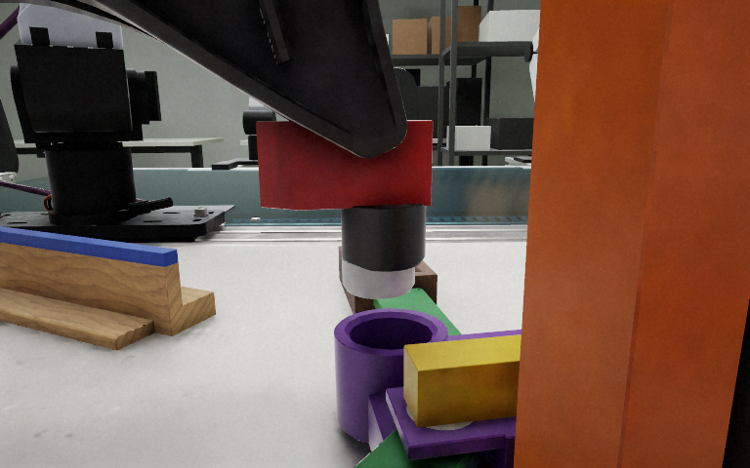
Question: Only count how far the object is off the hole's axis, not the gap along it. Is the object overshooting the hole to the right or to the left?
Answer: left
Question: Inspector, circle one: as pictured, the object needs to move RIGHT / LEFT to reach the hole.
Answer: Right
